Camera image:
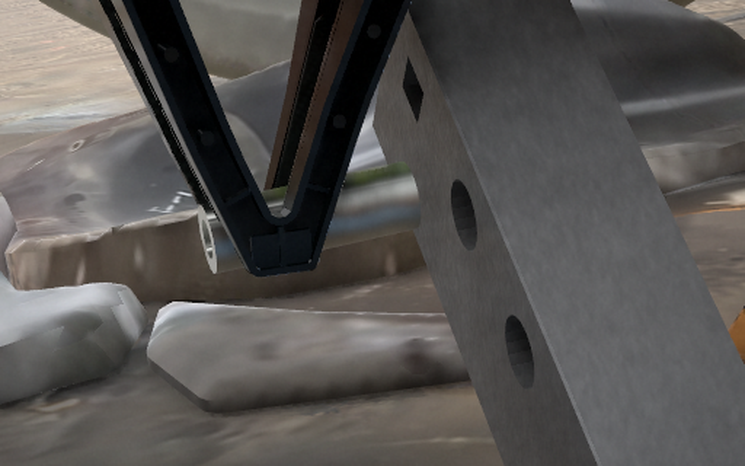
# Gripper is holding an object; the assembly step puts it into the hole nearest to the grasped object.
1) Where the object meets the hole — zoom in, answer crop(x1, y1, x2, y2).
crop(190, 0, 600, 410)
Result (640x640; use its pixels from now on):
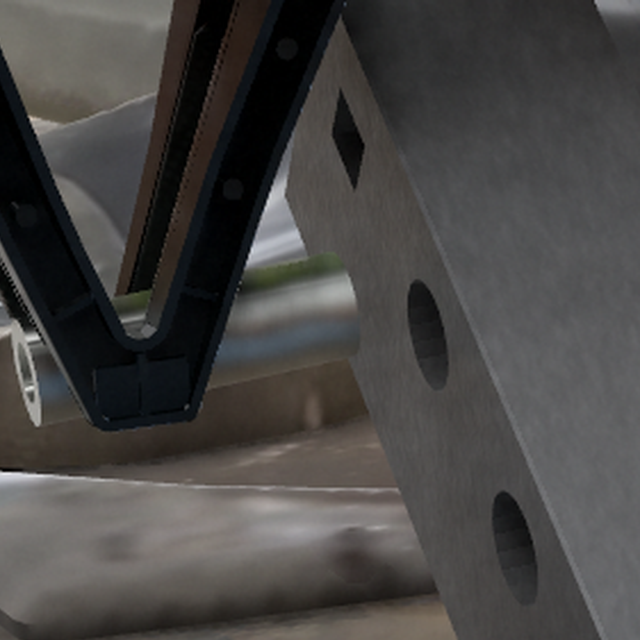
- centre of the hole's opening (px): (427, 335)
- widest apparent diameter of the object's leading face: 107 px
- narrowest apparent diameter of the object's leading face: 29 px
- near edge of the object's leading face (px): (356, 300)
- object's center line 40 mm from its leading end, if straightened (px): (41, 365)
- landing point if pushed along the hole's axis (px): (400, 292)

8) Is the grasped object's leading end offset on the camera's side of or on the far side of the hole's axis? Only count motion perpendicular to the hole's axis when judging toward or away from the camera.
far side

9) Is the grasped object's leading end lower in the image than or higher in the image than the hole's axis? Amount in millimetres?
higher, 6.2 mm

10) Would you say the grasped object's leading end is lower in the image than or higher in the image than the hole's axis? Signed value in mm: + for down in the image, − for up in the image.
-6.2
